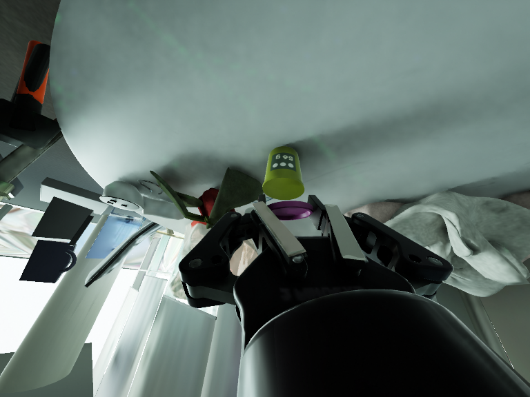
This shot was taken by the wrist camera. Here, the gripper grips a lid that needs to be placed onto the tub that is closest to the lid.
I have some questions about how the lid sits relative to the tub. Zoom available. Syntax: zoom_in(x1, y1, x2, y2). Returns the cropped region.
zoom_in(240, 140, 340, 240)
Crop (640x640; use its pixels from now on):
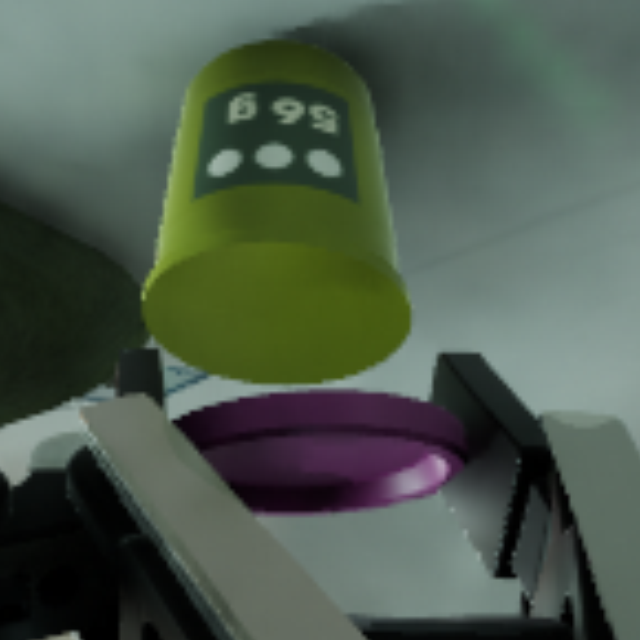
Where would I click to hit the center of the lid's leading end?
(305, 442)
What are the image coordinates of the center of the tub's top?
(274, 322)
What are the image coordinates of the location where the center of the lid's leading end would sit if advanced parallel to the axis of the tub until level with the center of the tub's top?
(310, 326)
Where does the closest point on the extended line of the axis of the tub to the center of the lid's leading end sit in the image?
(268, 438)
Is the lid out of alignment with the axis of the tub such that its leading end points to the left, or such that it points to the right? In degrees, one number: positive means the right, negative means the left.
-5
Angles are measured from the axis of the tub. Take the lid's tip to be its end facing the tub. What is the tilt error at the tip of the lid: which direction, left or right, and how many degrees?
Left, 5°
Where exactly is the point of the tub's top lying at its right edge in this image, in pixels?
(413, 327)
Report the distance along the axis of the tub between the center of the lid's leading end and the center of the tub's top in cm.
2.23 cm
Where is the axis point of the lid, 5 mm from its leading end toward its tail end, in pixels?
(307, 472)
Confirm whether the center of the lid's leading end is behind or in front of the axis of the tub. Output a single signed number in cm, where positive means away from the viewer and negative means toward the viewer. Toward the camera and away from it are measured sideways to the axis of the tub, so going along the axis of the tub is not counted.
0.09
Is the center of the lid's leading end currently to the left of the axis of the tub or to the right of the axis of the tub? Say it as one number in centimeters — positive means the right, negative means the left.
0.61
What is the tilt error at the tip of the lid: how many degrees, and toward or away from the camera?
7° toward the camera
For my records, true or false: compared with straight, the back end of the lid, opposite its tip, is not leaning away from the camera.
False
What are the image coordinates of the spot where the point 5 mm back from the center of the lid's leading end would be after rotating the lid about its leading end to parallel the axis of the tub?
(304, 470)
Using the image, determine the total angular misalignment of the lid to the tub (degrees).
9
